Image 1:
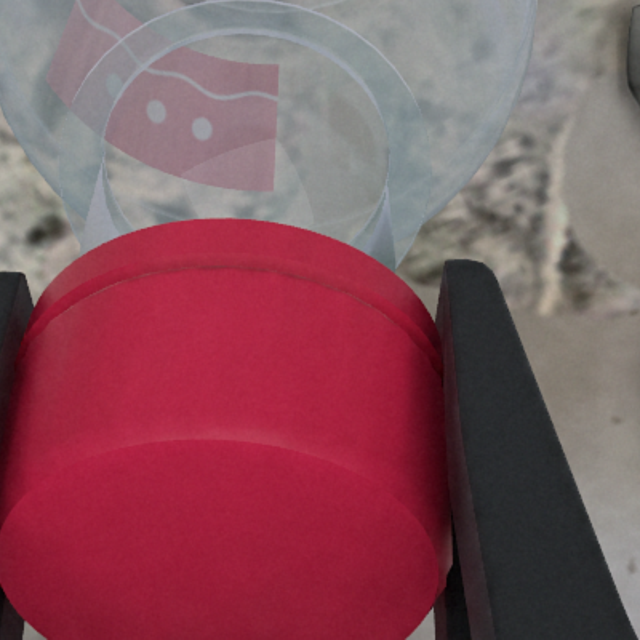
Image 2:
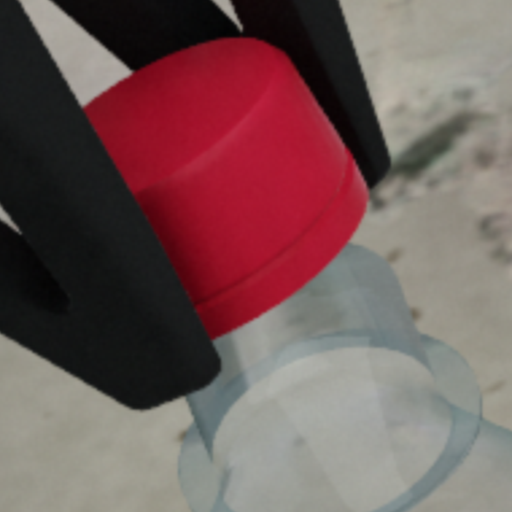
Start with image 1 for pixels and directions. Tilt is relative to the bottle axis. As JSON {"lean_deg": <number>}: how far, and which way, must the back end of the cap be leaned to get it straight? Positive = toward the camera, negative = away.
{"lean_deg": 16}
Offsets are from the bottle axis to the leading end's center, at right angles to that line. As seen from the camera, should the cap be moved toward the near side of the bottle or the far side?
near
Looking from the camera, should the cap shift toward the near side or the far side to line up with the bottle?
Near side
